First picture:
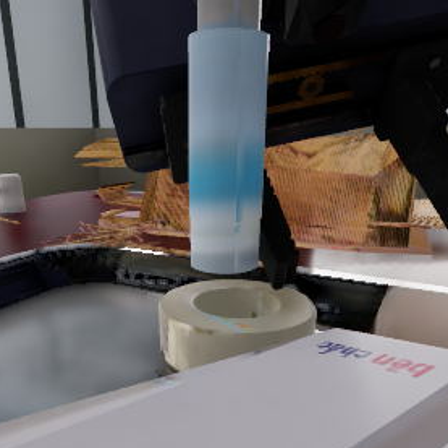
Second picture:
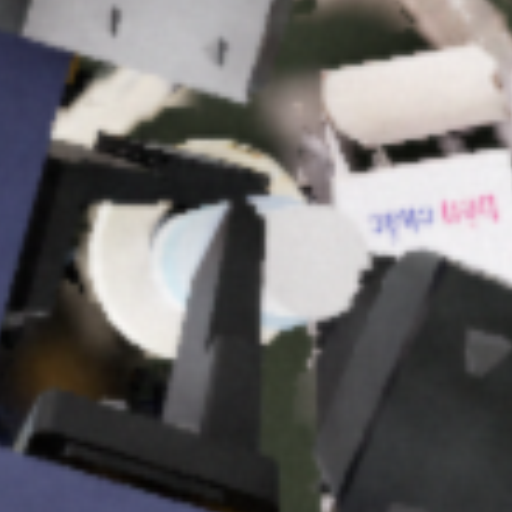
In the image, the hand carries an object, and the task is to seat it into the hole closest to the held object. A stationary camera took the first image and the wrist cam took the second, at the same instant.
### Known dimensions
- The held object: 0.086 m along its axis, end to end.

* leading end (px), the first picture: [224, 263]
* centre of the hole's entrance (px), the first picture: [236, 302]
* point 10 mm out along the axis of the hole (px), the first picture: [237, 271]
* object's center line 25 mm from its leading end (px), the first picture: [226, 182]
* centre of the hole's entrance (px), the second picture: [209, 251]
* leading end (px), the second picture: [199, 262]
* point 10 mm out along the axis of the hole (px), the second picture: [219, 251]
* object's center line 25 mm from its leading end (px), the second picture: [225, 262]
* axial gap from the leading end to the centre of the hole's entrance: 11.6 mm
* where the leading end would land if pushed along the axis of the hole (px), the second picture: [189, 262]
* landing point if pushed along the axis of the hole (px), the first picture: [224, 298]

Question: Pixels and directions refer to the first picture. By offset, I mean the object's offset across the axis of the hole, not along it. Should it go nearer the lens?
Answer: Yes

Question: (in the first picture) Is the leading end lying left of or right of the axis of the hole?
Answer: left

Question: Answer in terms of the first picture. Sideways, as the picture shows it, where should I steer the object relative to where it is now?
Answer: Further right

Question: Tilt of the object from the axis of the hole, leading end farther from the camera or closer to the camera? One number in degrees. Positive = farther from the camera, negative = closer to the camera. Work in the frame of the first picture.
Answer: 0

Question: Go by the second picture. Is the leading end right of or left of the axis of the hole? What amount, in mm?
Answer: 4.5 mm left
